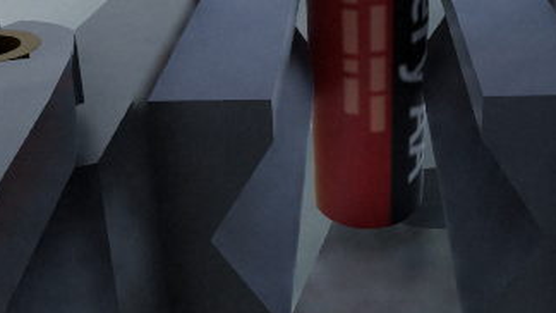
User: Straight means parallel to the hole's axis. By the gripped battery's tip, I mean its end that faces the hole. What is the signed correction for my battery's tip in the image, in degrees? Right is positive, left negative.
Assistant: 5°

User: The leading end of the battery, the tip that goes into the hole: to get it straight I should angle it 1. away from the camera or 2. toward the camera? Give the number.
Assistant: 2

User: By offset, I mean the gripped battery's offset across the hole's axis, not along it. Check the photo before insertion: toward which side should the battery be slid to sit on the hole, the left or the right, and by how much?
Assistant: The right, 10.4 mm

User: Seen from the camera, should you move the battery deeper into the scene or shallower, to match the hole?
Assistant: Deeper
